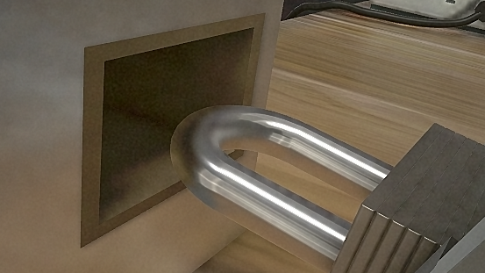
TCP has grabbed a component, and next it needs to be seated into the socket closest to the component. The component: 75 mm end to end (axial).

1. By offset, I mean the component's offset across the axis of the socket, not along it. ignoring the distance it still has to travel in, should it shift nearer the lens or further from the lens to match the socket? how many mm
further from the lens, 1.3 mm

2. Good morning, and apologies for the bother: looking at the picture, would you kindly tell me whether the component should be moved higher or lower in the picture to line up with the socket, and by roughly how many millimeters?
Higher, by 0.9 mm

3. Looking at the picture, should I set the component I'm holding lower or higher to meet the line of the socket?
higher

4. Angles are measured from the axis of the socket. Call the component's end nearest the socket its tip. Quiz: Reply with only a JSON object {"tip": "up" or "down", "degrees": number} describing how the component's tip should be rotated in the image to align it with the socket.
{"tip": "down", "degrees": 7.7}

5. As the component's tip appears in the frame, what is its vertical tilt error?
Tip tilted up

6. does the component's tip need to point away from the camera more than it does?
yes

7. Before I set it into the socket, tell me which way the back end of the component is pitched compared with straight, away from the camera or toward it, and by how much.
Away from the camera by 4.2°

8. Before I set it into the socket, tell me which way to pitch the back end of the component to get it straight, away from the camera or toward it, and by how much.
Toward the camera by 4.2°
